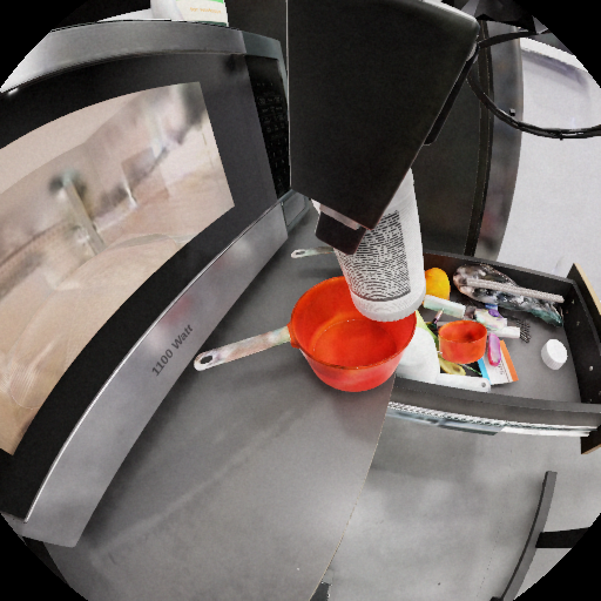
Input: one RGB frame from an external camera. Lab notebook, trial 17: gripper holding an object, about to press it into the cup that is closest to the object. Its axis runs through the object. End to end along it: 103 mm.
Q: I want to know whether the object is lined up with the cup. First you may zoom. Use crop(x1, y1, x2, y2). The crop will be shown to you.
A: crop(240, 170, 540, 470)
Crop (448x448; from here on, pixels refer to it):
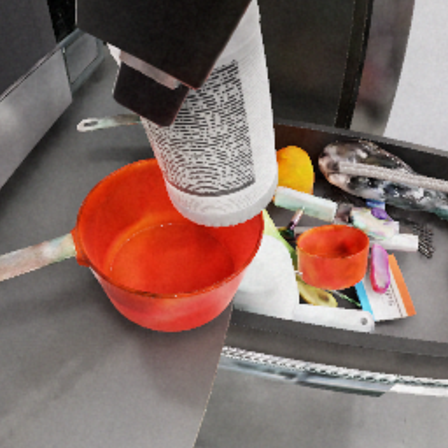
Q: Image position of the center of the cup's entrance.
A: [168, 215]
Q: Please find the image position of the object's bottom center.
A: [223, 184]
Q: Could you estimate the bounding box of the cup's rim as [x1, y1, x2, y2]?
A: [78, 159, 259, 292]
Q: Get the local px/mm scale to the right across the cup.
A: 2.0
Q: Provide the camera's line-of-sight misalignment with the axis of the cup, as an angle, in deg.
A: 43°
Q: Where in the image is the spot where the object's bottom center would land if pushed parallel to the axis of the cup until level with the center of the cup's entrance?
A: [221, 204]
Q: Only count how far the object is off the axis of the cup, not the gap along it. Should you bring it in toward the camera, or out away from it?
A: In toward the camera
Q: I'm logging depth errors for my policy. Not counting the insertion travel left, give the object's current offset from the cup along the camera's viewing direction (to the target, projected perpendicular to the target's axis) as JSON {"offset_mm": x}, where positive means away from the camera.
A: {"offset_mm": 8.8}
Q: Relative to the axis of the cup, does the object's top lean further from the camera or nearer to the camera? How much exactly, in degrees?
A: Nearer, 6°
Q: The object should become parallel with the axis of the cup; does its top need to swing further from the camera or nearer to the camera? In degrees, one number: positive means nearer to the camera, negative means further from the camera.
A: -6
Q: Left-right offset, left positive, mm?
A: -26.4 mm
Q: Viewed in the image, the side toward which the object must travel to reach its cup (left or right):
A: Left
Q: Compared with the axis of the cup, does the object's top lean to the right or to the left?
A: Left
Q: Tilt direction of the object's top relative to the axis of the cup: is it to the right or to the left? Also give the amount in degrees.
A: Left, 12°
